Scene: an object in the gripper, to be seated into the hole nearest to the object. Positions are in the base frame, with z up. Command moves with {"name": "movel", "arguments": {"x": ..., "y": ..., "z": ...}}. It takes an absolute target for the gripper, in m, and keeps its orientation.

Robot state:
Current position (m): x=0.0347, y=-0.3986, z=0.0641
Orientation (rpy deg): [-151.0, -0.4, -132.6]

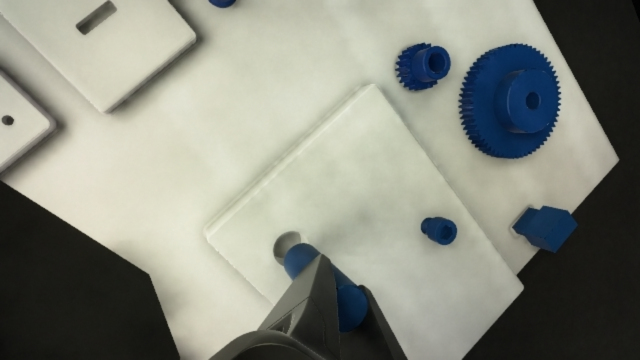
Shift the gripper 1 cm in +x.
{"name": "movel", "arguments": {"x": 0.0447, "y": -0.3986, "z": 0.0641}}

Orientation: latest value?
[-151.0, -0.4, -132.6]
